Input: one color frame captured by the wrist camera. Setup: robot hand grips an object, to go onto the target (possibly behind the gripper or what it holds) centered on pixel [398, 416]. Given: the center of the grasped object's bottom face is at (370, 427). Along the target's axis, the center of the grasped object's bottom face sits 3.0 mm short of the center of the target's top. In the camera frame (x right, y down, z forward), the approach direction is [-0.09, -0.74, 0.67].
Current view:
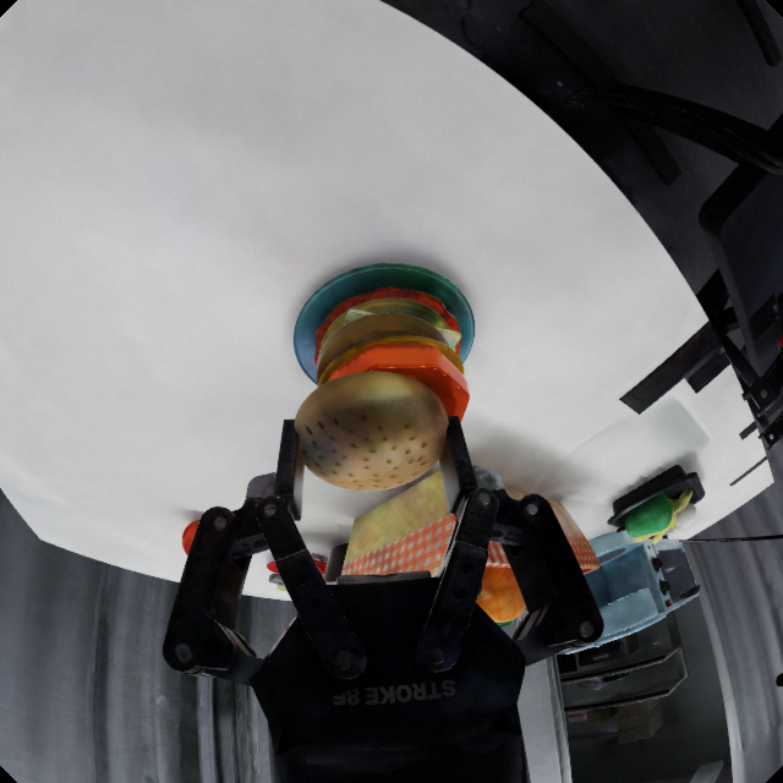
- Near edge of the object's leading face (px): (362, 369)
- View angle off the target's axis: 52.1 degrees
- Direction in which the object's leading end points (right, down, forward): [-0.09, -0.69, 0.72]
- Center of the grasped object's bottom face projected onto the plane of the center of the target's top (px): (370, 422)
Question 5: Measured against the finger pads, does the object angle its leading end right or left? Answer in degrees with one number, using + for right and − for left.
0.0
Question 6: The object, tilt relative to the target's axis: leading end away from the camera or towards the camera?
Away
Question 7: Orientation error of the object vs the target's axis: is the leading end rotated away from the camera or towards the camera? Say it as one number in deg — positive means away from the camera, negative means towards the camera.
4.1
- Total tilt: 4.1 degrees
